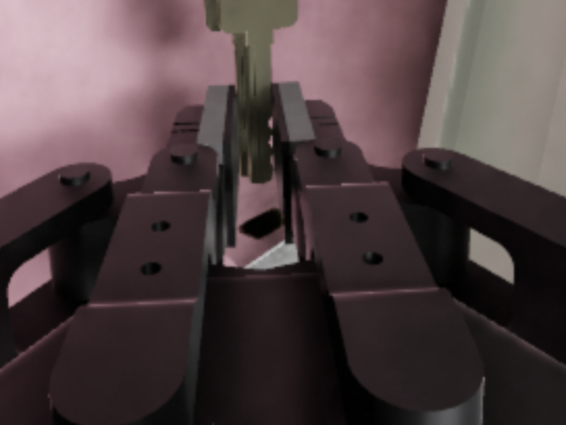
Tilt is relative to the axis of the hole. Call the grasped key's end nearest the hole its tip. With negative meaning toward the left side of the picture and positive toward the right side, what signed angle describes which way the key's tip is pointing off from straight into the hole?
-19.7°
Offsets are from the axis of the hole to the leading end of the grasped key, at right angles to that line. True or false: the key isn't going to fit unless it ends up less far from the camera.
True
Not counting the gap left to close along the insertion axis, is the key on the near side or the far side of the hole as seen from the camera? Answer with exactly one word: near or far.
far
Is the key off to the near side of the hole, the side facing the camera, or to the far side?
far
